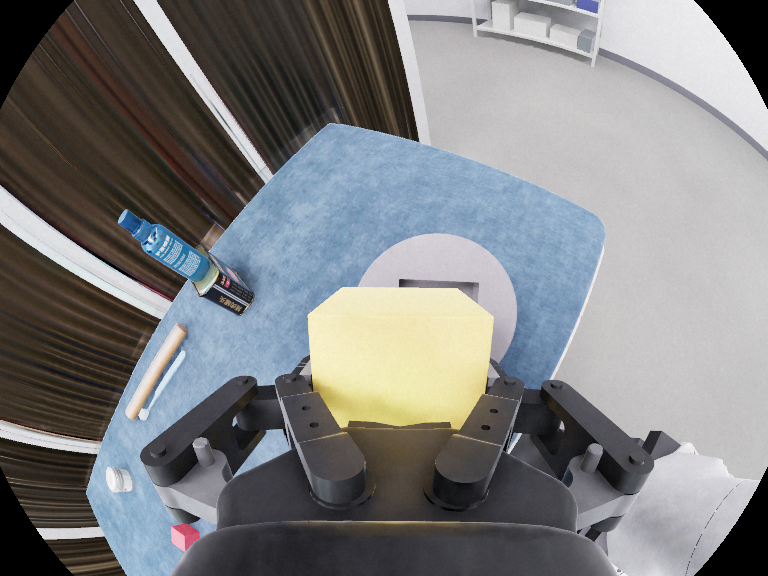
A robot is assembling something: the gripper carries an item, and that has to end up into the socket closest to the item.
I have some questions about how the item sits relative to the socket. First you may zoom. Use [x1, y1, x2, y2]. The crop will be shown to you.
[270, 190, 510, 430]
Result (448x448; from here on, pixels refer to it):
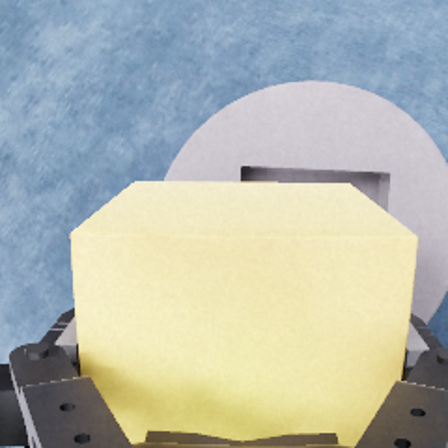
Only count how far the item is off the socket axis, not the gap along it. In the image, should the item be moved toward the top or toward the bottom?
Bottom
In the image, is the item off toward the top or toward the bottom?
Top
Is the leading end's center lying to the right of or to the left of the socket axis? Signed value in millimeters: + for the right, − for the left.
-33
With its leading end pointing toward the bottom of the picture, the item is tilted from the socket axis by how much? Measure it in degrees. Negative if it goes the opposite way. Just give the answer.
-0.3
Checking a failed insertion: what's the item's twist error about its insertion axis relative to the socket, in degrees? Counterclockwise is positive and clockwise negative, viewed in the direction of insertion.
1.8°
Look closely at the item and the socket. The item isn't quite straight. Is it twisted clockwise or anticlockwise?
anticlockwise
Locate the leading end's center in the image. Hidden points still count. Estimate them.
(241,285)
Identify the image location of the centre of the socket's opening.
(312,243)
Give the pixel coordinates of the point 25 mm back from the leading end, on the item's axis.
(241,314)
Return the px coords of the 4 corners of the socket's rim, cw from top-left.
(241,165), (390,172), (376,314), (234,310)
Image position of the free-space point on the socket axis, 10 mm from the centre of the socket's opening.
(315,249)
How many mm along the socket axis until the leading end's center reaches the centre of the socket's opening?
Hard to tell from this far: probably 70 to 97 mm. A closer look would help.
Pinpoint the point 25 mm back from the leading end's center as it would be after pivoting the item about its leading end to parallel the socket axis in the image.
(240,314)
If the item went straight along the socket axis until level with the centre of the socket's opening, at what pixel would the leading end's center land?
(241,232)
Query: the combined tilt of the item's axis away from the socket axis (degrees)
0.4
